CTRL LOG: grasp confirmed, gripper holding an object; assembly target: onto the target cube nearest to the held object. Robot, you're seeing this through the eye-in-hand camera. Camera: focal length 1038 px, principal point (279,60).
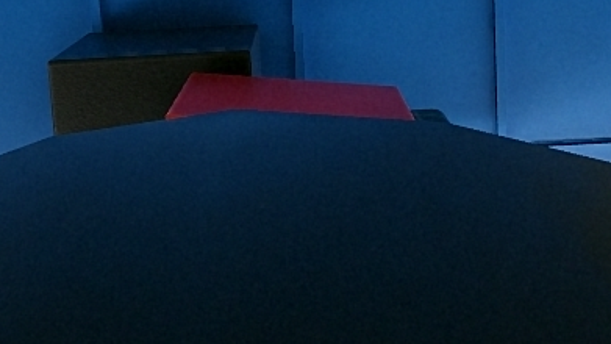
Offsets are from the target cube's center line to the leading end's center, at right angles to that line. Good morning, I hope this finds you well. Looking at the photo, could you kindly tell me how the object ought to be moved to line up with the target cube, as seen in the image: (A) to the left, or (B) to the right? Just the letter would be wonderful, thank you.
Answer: A
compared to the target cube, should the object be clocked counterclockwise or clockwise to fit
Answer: counterclockwise
